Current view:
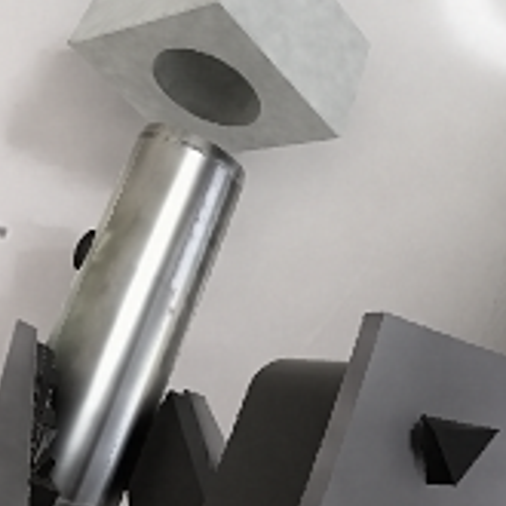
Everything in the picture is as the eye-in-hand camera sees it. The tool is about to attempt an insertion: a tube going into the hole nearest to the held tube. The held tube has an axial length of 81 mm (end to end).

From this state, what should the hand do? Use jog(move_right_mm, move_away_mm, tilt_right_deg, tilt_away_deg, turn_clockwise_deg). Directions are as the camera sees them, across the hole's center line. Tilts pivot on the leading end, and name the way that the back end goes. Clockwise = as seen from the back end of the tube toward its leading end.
jog(-3.0, 0.0, 0, -9, 0)
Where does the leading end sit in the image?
(194, 154)
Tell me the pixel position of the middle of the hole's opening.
(206, 89)
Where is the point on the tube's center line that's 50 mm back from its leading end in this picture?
(86, 399)
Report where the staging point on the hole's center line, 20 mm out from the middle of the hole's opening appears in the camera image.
(169, 172)
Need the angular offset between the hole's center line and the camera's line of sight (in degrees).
58°
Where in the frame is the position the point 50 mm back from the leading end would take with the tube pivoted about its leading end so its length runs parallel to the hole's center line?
(88, 396)
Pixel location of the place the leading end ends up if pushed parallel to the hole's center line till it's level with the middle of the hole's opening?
(220, 95)
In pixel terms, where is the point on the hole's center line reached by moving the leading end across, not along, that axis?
(180, 148)
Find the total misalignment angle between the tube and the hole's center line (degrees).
9°
